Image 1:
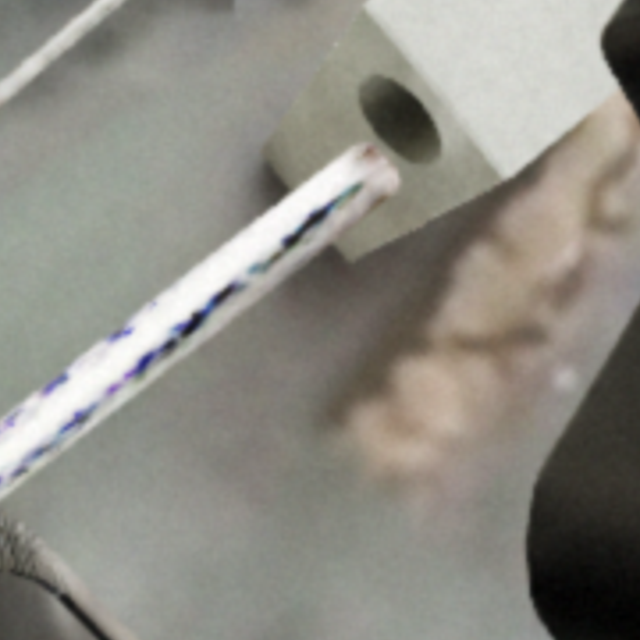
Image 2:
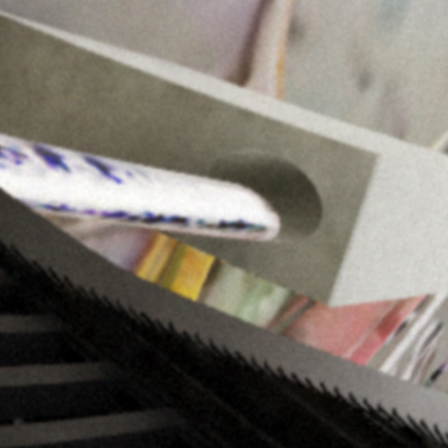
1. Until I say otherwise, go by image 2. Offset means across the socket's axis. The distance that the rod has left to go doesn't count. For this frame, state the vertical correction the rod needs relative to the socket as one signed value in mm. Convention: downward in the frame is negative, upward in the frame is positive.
+2.4 mm

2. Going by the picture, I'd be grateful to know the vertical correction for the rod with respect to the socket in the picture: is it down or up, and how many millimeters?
Up, 2.4 mm

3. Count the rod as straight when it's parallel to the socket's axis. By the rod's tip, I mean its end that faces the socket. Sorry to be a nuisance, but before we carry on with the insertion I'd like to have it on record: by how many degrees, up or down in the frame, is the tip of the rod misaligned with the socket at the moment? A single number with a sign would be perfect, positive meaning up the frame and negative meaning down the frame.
-3°

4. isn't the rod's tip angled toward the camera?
yes

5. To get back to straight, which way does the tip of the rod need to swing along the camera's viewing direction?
Away from the camera

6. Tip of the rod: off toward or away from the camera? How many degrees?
Toward, 5°
